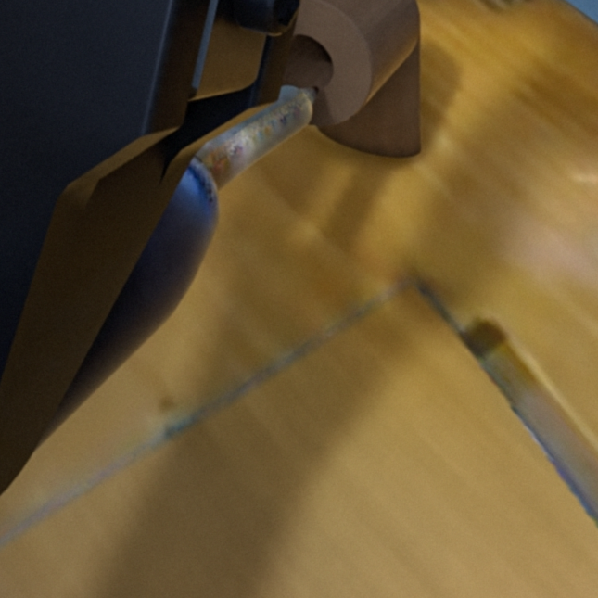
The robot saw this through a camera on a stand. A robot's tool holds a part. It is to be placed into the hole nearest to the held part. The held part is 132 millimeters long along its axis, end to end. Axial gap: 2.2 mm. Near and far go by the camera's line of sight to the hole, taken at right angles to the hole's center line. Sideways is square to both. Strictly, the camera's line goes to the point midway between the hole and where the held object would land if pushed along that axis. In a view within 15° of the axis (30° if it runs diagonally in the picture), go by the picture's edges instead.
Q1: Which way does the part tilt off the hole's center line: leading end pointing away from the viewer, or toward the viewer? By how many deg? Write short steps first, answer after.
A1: If it were straight, the part would be seen about 36° from end-on
It's seen about 30° from end-on
Its tail end leans 36 - 30 = 6° toward the viewer, so its leading end points away from the viewer
Answer: away, 6°

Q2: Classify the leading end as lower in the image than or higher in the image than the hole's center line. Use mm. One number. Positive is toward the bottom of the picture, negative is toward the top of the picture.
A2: 3.9
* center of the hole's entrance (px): (305, 63)
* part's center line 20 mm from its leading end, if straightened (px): (251, 152)
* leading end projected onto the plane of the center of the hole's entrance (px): (322, 82)
